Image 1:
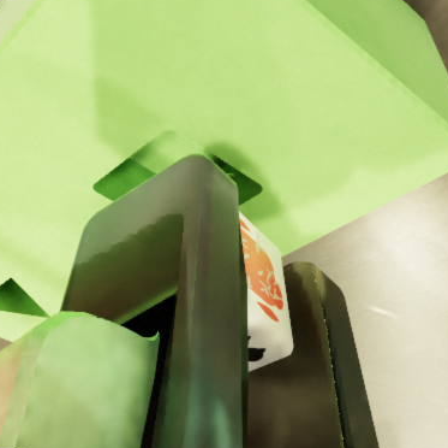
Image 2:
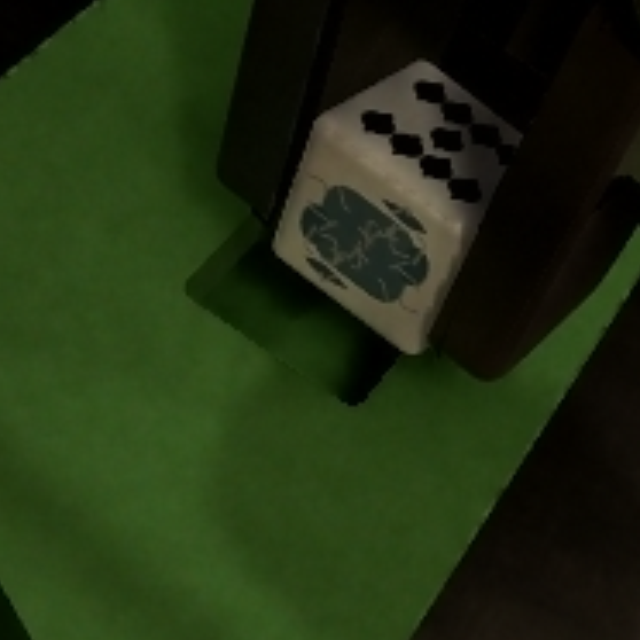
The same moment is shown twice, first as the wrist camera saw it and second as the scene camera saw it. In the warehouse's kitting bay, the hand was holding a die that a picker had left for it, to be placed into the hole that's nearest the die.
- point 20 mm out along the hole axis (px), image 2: (386, 157)
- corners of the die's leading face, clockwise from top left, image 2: (263, 253), (369, 182), (505, 287), (412, 366)
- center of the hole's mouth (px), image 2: (321, 290)
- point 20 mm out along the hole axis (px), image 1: (166, 322)
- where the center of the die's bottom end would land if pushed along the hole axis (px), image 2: (367, 313)

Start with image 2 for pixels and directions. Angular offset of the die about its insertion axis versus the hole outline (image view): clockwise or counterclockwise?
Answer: clockwise

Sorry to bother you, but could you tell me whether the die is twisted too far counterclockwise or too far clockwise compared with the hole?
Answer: Clockwise
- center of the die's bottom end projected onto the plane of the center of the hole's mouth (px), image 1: (203, 199)
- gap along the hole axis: 7 mm
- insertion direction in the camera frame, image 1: [0.06, -0.67, 0.74]
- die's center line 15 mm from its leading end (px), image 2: (441, 148)
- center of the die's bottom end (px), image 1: (202, 240)

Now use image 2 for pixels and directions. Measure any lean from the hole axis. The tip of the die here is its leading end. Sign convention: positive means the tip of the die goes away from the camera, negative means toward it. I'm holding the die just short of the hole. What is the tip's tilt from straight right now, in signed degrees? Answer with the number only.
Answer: -8

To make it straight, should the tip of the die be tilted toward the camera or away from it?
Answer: The tip should be tilted 8° away from the camera.

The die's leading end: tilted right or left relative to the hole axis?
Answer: right
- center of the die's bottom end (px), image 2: (390, 271)
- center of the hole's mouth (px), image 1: (176, 188)
